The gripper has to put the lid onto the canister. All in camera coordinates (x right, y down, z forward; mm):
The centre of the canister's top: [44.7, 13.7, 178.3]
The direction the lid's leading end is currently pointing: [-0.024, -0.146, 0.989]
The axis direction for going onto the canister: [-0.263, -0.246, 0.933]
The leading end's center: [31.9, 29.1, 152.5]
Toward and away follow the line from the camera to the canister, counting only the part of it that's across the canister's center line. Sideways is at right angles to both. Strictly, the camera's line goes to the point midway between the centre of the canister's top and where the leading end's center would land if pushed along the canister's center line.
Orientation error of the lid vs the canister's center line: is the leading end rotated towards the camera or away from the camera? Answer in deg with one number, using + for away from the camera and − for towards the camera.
14.8
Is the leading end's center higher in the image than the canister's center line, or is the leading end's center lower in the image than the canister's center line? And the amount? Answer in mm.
19.0 mm lower
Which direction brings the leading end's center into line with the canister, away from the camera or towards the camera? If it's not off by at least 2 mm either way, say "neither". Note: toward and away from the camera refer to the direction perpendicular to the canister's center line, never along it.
away
